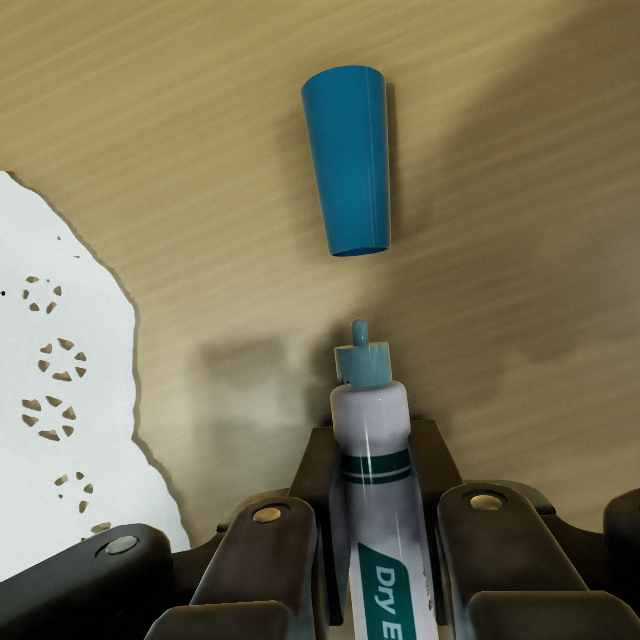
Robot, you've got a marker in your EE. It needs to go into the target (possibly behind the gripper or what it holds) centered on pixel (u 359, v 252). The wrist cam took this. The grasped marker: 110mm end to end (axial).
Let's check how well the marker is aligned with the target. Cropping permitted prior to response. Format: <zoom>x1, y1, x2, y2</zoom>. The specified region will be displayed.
<zoom>120, 190, 510, 580</zoom>
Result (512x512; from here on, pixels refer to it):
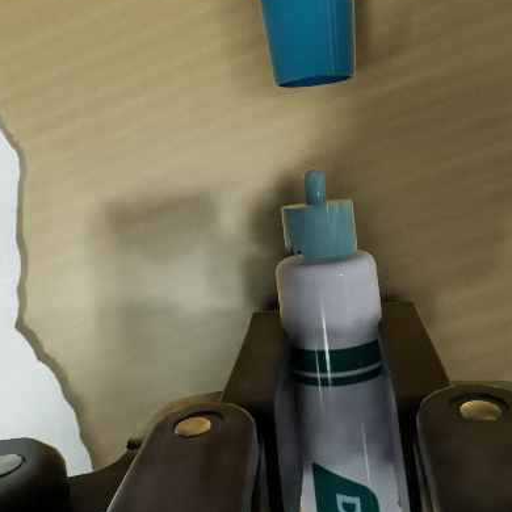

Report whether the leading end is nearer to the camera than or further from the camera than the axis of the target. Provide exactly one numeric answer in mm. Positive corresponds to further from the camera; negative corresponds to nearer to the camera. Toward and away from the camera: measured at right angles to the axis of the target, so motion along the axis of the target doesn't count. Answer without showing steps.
2

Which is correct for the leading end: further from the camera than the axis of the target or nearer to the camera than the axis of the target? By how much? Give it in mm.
Further, 2 mm

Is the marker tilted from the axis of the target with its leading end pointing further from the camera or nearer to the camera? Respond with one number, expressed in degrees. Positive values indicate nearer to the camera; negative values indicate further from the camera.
-1.1

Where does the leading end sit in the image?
(312, 169)

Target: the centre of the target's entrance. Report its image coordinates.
(315, 81)

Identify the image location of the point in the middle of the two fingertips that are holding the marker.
(338, 363)

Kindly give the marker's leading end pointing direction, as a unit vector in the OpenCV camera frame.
[-0.12, -0.99, 0.00]

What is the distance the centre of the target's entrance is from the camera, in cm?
9.5 cm

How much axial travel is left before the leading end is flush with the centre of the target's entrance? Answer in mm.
14 mm

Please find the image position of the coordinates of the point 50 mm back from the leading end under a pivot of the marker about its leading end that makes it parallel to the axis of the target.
(344, 467)

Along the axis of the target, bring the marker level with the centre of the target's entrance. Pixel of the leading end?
(303, 84)
